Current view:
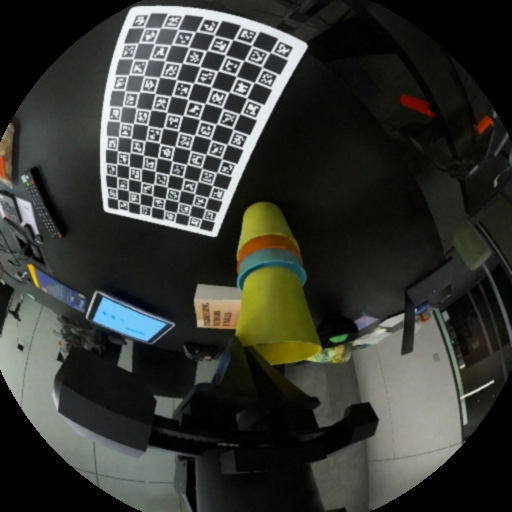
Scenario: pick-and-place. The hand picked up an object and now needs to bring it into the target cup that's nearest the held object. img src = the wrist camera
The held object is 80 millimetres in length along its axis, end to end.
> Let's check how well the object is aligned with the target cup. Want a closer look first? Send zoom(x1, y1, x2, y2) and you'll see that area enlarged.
zoom(210, 210, 360, 360)
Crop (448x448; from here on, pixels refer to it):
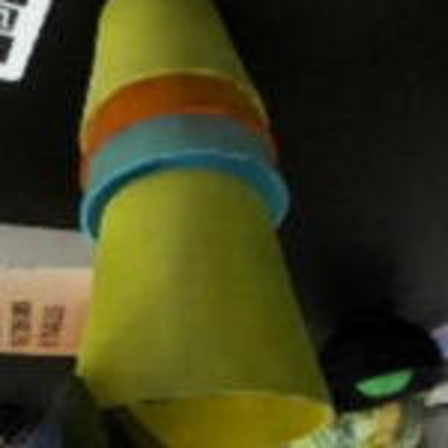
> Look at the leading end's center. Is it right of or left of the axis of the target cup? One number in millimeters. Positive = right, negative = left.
-0.2
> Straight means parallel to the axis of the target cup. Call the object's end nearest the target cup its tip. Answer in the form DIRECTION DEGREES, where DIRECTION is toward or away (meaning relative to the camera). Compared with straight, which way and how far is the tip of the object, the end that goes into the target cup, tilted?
away 3
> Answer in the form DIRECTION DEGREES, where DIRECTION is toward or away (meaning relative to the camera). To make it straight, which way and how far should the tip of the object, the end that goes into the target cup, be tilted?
toward 3
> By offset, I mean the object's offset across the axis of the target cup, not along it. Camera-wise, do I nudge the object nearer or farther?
farther
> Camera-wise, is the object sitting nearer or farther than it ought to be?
nearer
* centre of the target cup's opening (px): [185, 218]
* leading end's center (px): [184, 215]
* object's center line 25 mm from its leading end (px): [189, 275]
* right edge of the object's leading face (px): [262, 207]
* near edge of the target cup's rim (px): [177, 157]
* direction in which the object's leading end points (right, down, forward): [-0.01, -0.72, 0.69]
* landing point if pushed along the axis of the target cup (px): [183, 208]
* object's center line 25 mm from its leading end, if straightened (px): [192, 277]
